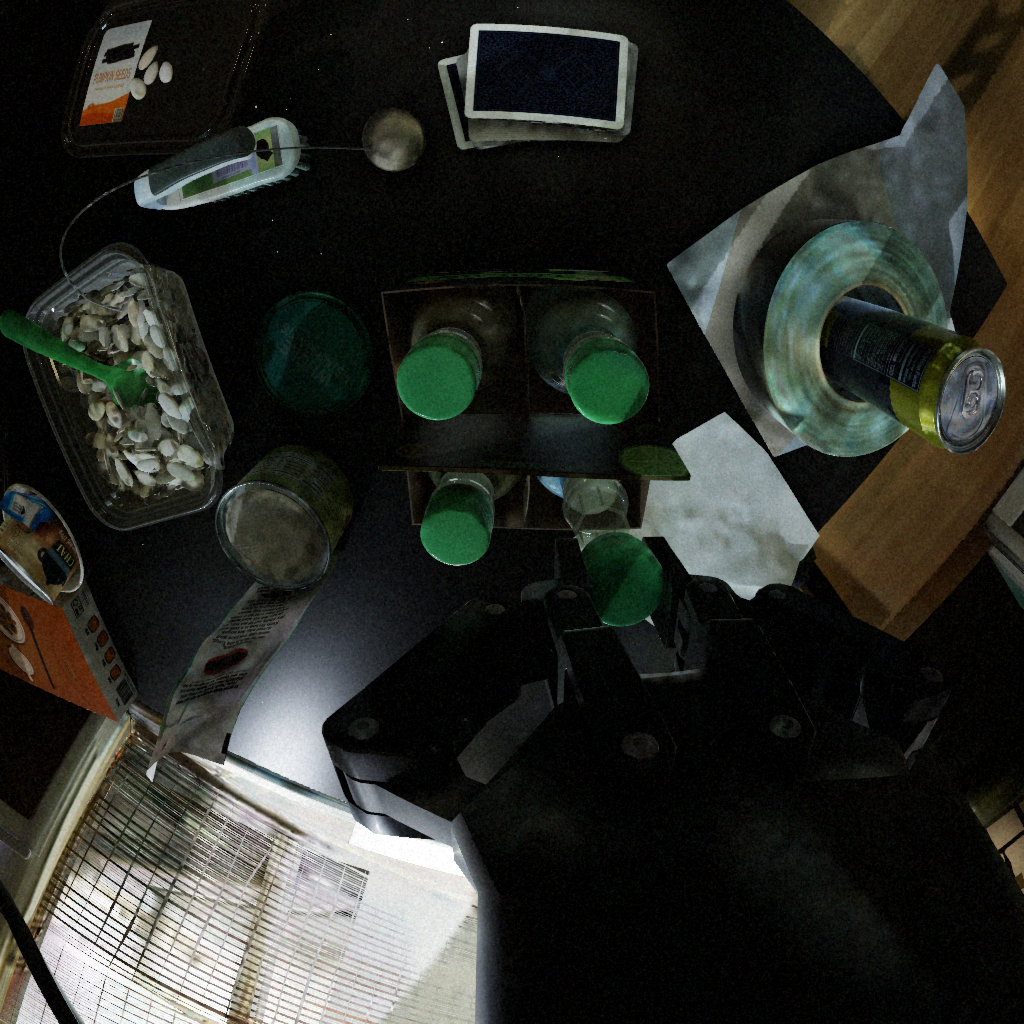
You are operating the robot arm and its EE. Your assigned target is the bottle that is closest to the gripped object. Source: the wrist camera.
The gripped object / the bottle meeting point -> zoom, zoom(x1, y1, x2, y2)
zoom(550, 480, 710, 640)
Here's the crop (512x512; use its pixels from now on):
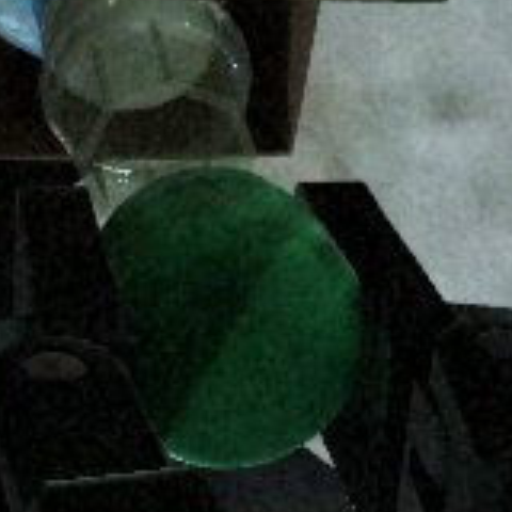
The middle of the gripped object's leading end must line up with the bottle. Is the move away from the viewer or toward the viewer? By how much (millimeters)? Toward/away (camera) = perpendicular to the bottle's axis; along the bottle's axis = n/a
1.8 mm toward
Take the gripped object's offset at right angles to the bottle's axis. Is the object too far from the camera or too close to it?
Too far from the camera, by 1.8 mm.
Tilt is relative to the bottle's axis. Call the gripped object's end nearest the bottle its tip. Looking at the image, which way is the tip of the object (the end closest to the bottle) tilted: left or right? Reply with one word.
left
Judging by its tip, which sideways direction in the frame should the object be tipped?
Right
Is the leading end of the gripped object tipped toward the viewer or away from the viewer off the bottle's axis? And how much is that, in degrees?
17° away
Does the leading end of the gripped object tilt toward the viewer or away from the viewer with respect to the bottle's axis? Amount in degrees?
17° away
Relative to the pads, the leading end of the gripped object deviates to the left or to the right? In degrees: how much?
0°
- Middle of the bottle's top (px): (167, 160)
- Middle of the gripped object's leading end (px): (204, 283)
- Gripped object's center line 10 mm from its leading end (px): (223, 317)
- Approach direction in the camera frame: [0.01, -0.50, 0.86]
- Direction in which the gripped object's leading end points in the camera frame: [0.00, -0.22, 0.98]
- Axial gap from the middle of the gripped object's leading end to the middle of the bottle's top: 21.2 mm
